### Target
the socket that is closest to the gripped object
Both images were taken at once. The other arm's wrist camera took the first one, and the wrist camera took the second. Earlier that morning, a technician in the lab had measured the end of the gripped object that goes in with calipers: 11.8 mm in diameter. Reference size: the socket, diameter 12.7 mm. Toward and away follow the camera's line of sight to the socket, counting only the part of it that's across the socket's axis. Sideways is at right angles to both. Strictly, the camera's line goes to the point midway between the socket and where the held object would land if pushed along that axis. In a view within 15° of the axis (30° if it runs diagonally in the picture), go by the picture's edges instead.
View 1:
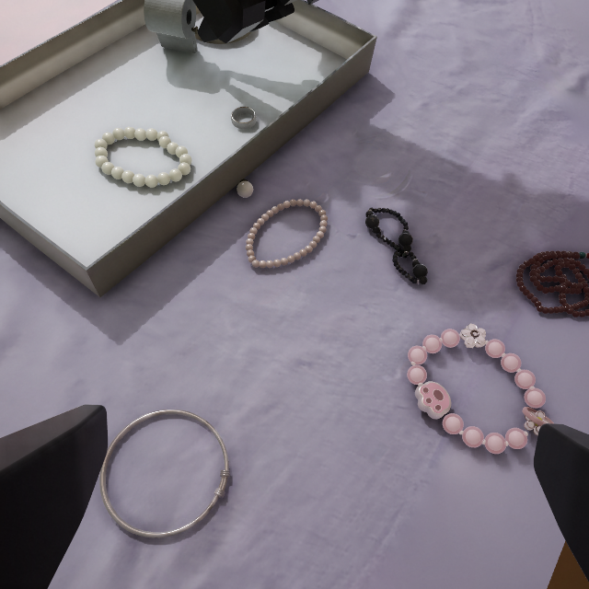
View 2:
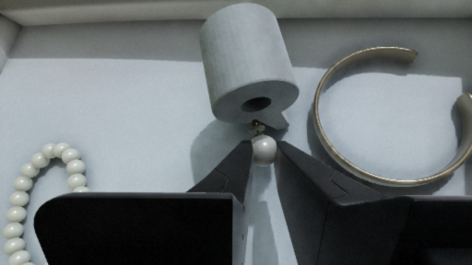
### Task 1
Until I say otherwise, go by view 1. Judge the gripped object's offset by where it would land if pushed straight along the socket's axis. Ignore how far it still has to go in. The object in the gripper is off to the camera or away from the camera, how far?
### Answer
Away from the camera, 2.5 mm.
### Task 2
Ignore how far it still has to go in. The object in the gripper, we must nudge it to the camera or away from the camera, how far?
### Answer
To the camera, 2.5 mm.
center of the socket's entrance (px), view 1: (189, 17)
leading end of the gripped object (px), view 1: (191, 29)
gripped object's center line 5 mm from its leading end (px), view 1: (196, 30)
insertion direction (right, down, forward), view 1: [-0.97, -0.23, 0.10]
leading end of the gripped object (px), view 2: (254, 120)
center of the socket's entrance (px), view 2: (255, 104)
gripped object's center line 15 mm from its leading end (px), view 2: (263, 152)
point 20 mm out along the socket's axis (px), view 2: (268, 151)
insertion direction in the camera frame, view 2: [-0.20, -0.92, 0.35]
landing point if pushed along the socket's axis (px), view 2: (253, 115)
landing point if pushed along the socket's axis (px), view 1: (189, 28)
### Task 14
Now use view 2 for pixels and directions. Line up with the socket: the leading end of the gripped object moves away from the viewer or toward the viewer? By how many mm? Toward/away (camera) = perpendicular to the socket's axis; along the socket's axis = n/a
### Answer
9.4 mm toward
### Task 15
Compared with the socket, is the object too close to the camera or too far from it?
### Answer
Too far
